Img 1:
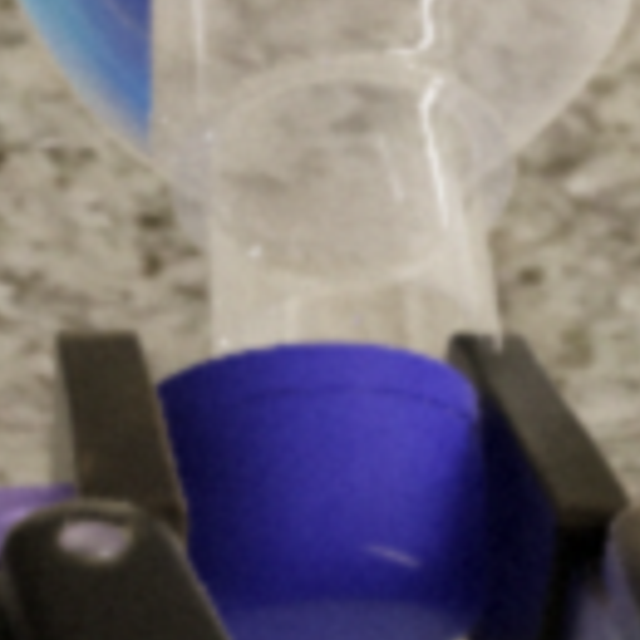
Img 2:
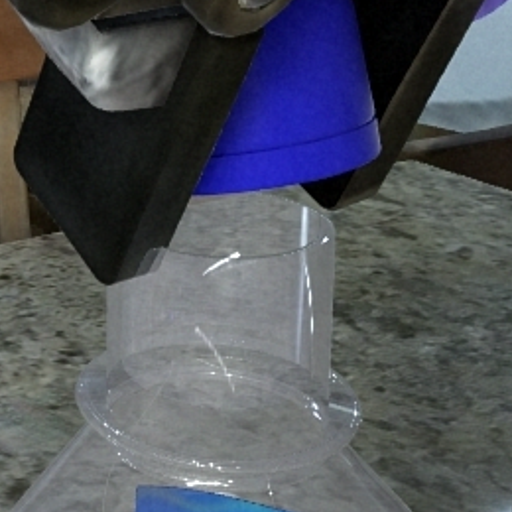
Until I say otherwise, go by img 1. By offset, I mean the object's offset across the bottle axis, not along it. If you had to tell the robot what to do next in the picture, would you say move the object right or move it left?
I'd say move it right.
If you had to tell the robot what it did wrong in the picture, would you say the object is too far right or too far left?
I'd say it's too far left.
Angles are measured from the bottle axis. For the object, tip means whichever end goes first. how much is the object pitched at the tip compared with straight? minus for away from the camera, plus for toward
+12°
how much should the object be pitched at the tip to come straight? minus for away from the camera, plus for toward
-12°
